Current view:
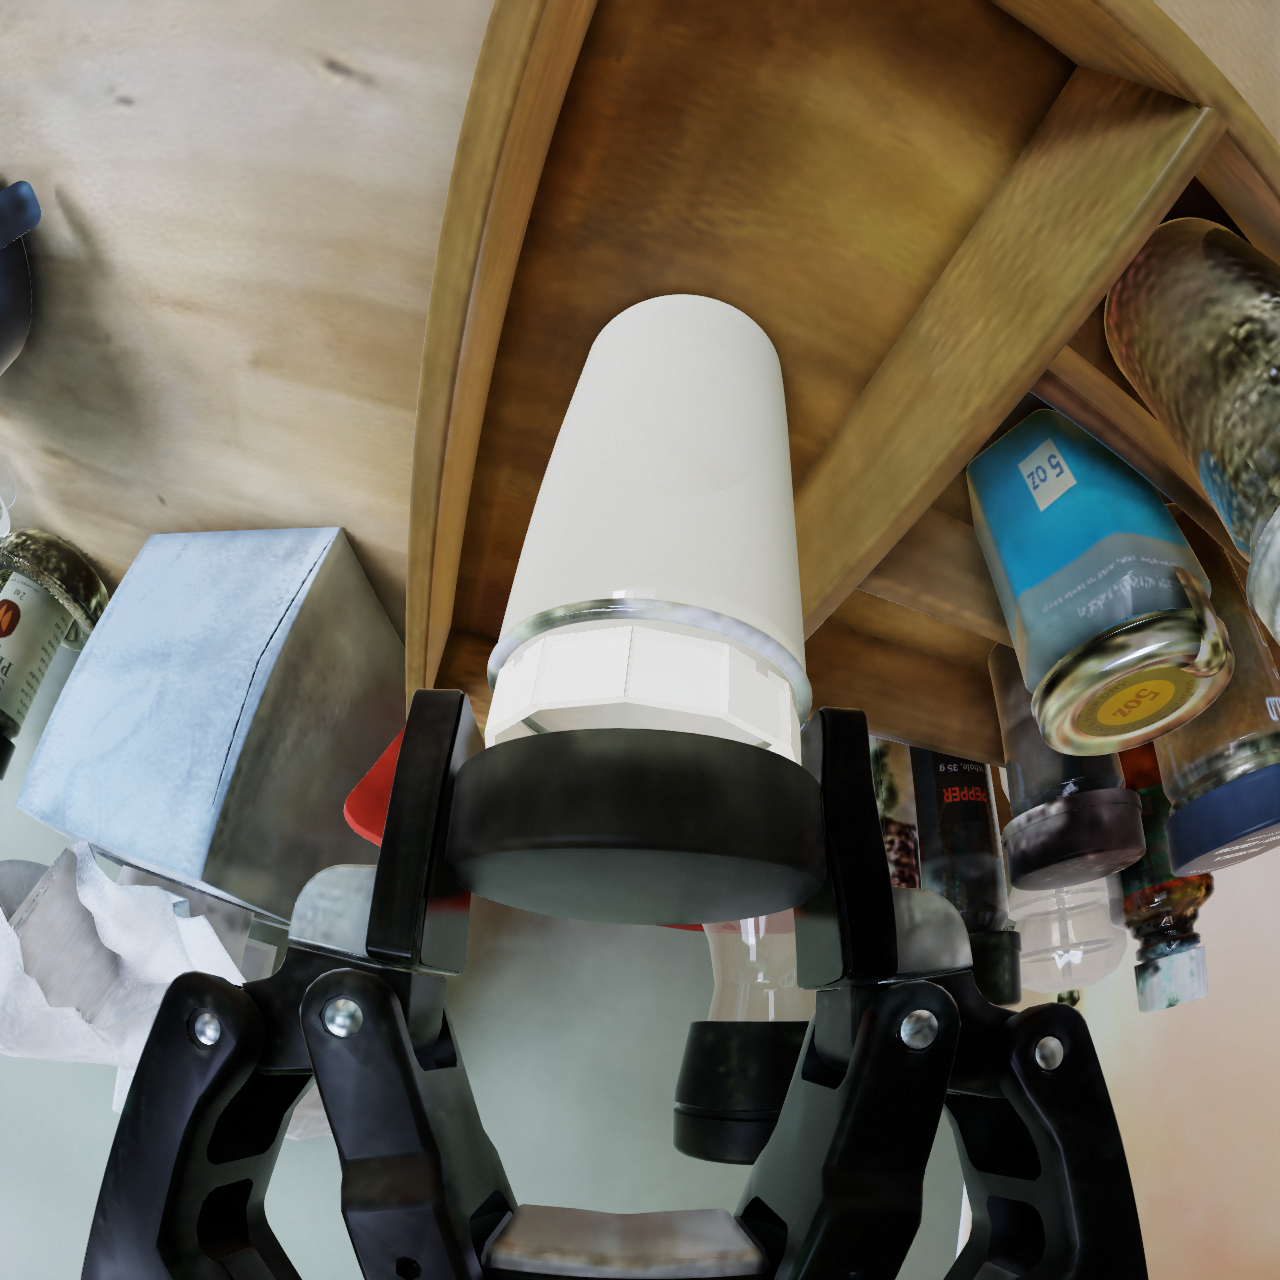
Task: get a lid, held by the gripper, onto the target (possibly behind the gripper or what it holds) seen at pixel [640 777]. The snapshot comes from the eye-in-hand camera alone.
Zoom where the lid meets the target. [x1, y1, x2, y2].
[420, 560, 940, 1080]
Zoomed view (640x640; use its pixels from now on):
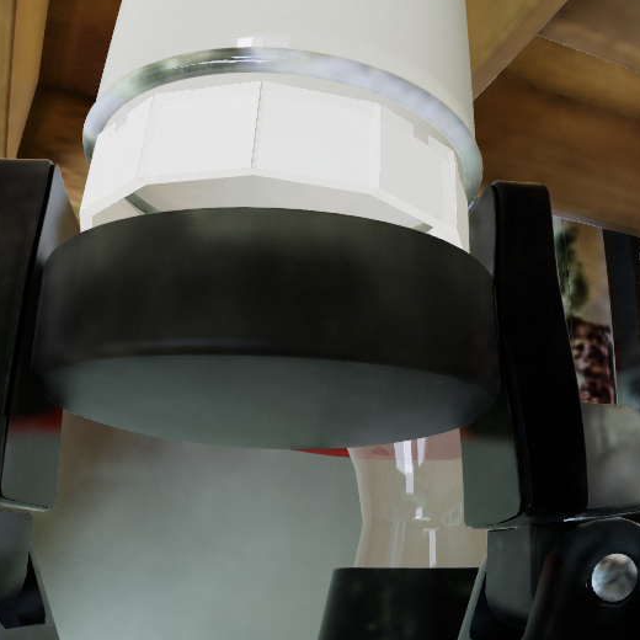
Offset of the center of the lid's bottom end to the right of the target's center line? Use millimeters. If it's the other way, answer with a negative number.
0.0
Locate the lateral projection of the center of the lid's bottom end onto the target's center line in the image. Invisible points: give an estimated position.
[268, 296]
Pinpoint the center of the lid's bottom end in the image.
[268, 301]
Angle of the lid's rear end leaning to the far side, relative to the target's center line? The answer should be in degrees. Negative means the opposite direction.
1
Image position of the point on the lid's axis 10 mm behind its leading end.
[265, 386]
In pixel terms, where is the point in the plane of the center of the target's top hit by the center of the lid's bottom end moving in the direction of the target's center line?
[270, 273]
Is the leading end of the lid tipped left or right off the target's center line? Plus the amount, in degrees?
left, 4 deg
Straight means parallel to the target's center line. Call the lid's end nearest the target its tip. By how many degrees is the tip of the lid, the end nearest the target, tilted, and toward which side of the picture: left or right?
4° to the left
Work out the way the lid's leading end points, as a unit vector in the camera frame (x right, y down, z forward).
[0.03, -0.82, 0.57]
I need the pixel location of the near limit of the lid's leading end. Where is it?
[278, 201]
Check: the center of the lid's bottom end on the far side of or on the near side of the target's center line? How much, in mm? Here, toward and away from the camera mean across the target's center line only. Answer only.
far side, 1.8 mm
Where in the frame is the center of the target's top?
[271, 267]
